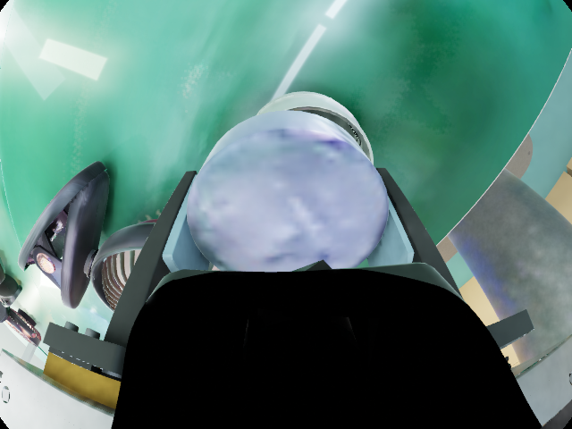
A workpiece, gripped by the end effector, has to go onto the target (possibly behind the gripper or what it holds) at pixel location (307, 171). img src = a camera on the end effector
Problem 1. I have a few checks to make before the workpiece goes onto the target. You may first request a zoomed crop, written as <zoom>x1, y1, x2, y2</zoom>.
<zoom>140, 10, 460, 330</zoom>
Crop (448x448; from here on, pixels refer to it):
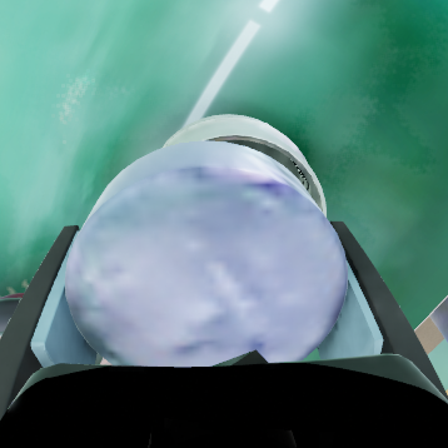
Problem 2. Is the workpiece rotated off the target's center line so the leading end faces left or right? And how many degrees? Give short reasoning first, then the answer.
Leading end at [205, 259]
20 mm back along its center line: [208, 312]
If it were straight, that would be at [205, 307]
The difference has a component of 2.1 px right
At about 4.75 px/mm, that's 2.1 / 4.75 = 0.4 mm
Its rear end leans asin(0.4 / 20) = 1° that way, so its leading end points left
So: Left, 1 deg
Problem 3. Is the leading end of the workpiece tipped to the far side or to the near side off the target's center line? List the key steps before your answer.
Leading end at [205, 259]
20 mm back along its center line: [208, 312]
If it were straight, that would be at [205, 307]
The difference has a component of 5.8 px to the far side
At about 3.74 px/mm, that's 5.8 / 3.74 = 1.6 mm
Its rear end leans asin(1.6 / 20) = 5° that way, so its leading end points to the near side
So: Near side
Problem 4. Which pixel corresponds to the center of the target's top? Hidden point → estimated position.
[234, 226]
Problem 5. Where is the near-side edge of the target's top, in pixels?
[227, 130]
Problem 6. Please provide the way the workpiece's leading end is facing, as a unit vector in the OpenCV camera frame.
[-0.02, -0.62, 0.78]
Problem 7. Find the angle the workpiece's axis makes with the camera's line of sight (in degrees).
34 deg
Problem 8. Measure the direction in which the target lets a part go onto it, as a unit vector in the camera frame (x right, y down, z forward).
[0.00, -0.56, 0.83]
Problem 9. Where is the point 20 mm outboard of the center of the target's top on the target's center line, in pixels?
[240, 259]
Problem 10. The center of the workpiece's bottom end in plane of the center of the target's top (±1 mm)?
No
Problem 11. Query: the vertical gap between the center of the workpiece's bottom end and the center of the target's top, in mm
17.8 mm
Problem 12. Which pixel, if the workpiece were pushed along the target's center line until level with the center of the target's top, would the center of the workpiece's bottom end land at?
[205, 230]
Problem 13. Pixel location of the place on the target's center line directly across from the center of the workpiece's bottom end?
[239, 255]
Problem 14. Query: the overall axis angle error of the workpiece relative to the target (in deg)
5 deg
